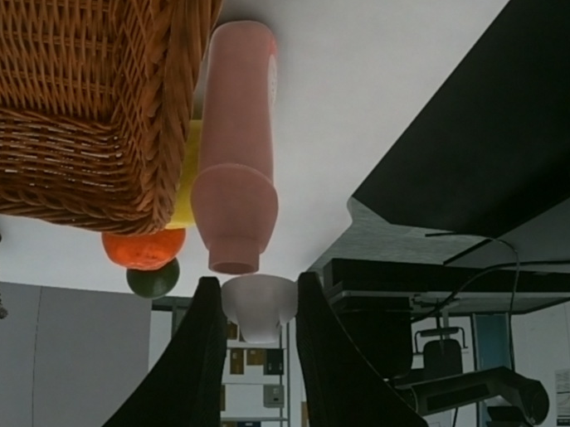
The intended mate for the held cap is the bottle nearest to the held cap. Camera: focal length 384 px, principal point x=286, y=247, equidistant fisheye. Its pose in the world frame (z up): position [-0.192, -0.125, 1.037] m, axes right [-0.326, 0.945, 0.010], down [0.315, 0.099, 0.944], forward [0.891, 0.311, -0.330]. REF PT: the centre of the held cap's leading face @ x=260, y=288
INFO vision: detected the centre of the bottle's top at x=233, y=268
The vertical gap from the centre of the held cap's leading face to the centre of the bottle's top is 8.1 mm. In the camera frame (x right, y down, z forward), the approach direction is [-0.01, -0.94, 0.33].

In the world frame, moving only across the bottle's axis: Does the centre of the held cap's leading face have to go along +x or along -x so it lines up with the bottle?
+x
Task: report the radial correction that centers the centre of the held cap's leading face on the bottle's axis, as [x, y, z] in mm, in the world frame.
[5.2, -8.9, 0.0]
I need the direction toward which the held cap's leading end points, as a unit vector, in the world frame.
[0.15, 0.04, -0.99]
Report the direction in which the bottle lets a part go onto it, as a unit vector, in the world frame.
[0.00, 0.00, -1.00]
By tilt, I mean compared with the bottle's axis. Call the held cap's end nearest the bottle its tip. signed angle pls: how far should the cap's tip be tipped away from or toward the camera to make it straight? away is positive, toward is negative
-8.7°
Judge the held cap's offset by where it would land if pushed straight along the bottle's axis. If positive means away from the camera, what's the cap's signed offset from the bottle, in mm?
-3 mm
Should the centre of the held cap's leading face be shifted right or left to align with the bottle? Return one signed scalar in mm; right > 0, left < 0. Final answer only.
-10
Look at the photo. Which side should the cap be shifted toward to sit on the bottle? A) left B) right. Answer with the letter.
A
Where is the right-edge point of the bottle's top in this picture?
x=259, y=269
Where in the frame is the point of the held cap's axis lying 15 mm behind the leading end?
x=260, y=329
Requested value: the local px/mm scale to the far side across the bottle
0.8
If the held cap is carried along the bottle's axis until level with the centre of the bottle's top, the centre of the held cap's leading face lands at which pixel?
x=260, y=266
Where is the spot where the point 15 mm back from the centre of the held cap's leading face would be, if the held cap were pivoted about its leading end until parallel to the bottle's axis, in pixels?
x=260, y=330
